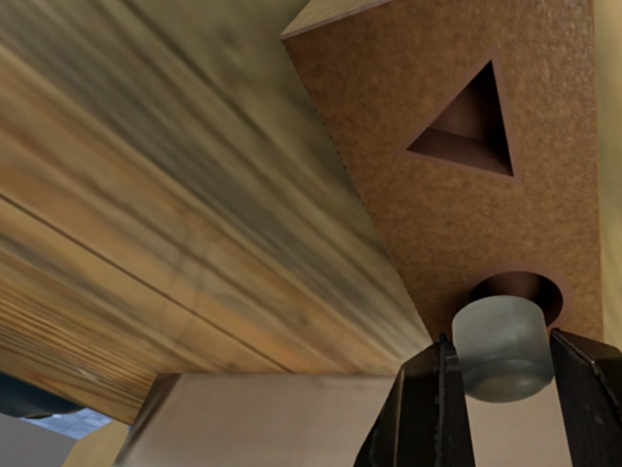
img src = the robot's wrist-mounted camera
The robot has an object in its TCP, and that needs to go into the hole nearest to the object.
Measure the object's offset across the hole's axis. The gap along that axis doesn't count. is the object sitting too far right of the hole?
no

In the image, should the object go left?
No

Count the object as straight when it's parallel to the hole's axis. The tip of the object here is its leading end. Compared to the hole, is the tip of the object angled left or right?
Left.

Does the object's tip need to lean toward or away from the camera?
It needs to lean away from the camera.

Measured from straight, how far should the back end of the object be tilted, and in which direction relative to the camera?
8.1°, toward the camera

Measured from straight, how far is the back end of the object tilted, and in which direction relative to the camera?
8.1°, away from the camera
